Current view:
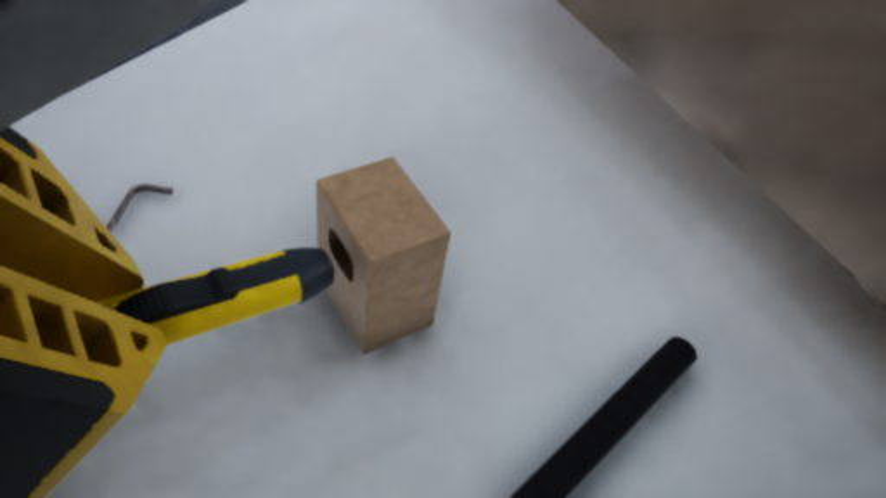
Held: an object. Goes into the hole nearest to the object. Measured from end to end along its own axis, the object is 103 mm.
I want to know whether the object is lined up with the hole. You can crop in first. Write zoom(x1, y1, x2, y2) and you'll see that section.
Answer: zoom(110, 110, 420, 420)
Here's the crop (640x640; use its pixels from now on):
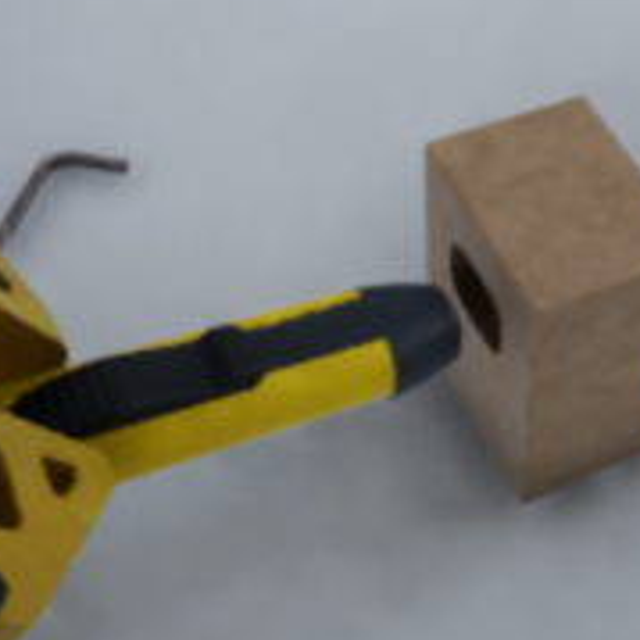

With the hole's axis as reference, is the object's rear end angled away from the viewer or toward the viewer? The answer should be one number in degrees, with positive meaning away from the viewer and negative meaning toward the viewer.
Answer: -3

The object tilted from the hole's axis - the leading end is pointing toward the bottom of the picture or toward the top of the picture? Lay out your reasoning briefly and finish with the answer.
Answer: Leading end at x=449, y=321
30 mm back along its center line: x=212, y=392
If it were straight, that would be at x=215, y=405
The difference has a component of 13.3 px toward the top of the picture
At about 8.54 px/mm, that's 13.3 / 8.54 = 1.6 mm
Its rear end leans asin(1.6 / 30) = 3° that way, so its leading end points toward the bottom of the picture
Final answer: down

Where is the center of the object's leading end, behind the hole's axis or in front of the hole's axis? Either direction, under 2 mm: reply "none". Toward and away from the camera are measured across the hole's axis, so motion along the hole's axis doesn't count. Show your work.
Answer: Leading end at x=449, y=321, hole at x=475, y=298
Gap along the axis ≈ 6.7 mm
Pushed straight in, it lands at x=497, y=303
Its miss has a component of 18.9 px toward the viewer
Scale that way ≈ 2.25 px/mm
Offset = 18.9 / 2.25 = 8.4 mm
Final answer: in front
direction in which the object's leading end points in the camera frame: [0.84, -0.27, 0.46]
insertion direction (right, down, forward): [0.85, -0.32, 0.42]
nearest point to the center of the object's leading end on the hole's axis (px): x=428, y=315
